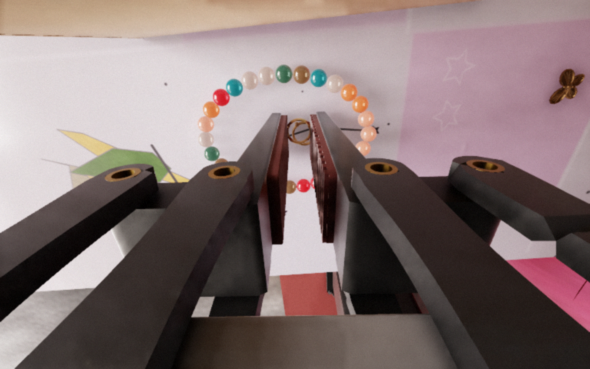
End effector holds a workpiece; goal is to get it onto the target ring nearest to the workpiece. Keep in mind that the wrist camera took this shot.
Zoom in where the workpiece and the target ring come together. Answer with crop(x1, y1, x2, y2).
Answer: crop(240, 80, 340, 180)
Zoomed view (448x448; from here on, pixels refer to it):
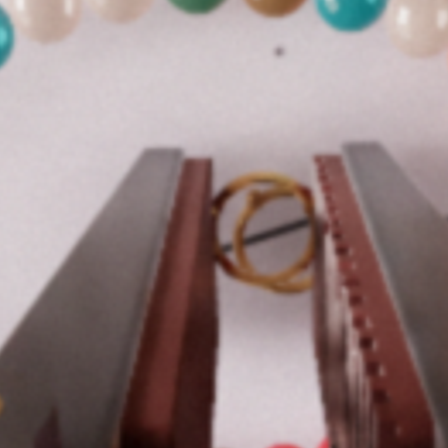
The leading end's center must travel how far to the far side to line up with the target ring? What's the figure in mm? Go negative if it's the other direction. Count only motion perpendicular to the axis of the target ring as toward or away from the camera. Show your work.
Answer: Leading end at (266, 225), target ring at (285, 240)
Gap along the axis ≈ 3.5 mm
Pushed straight on, it lands at (266, 216)
Its miss has a component of 26.0 px to the near side
Scale that way ≈ 8.71 px/mm
Offset = 26.0 / 8.71 = 3.0 mm
Answer: 3.0
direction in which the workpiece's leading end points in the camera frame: [0.00, -0.46, 0.89]
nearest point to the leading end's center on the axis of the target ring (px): (286, 250)
